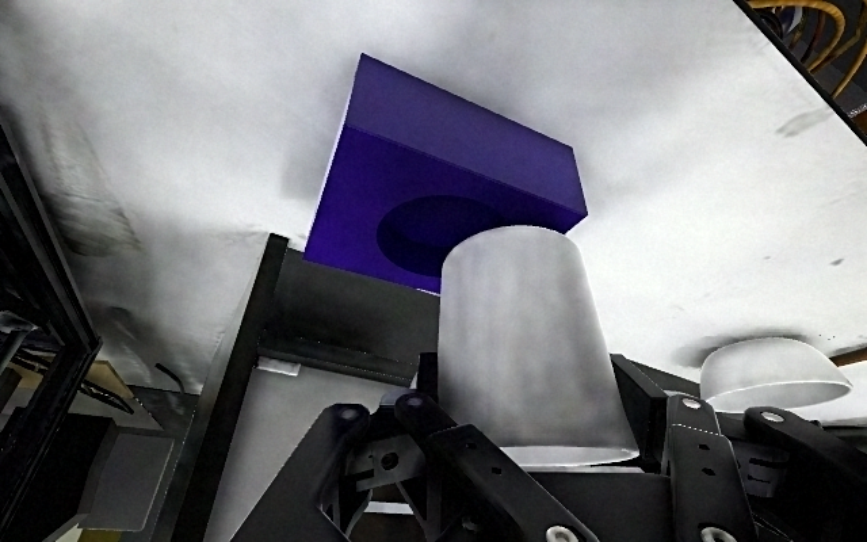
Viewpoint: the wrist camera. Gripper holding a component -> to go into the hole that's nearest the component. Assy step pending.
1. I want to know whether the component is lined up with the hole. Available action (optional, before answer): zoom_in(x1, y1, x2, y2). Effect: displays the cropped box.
zoom_in(180, 22, 700, 542)
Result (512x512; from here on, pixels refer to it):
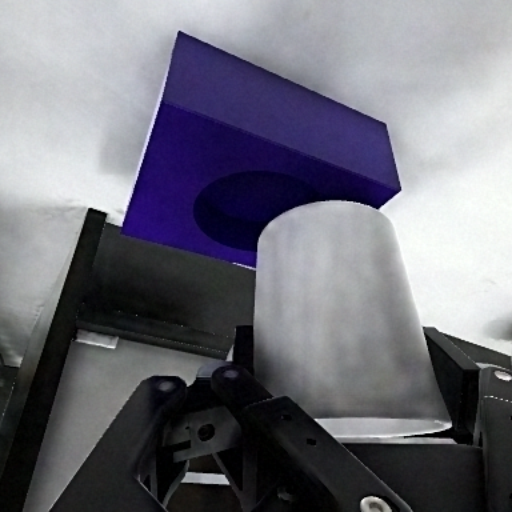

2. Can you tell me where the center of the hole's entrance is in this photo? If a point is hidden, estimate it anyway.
(259, 217)

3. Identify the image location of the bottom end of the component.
(324, 237)

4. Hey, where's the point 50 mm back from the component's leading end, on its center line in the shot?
(335, 341)

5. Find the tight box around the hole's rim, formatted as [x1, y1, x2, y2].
[193, 170, 326, 251]

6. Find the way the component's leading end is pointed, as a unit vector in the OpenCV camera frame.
[0.01, -0.86, 0.52]

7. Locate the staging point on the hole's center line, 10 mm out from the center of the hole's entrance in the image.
(258, 233)

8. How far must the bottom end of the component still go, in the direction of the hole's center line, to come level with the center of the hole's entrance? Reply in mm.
12.8 mm

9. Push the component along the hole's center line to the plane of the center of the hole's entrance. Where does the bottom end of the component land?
(322, 215)

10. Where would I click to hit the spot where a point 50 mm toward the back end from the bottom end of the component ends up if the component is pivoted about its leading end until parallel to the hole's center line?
(333, 340)
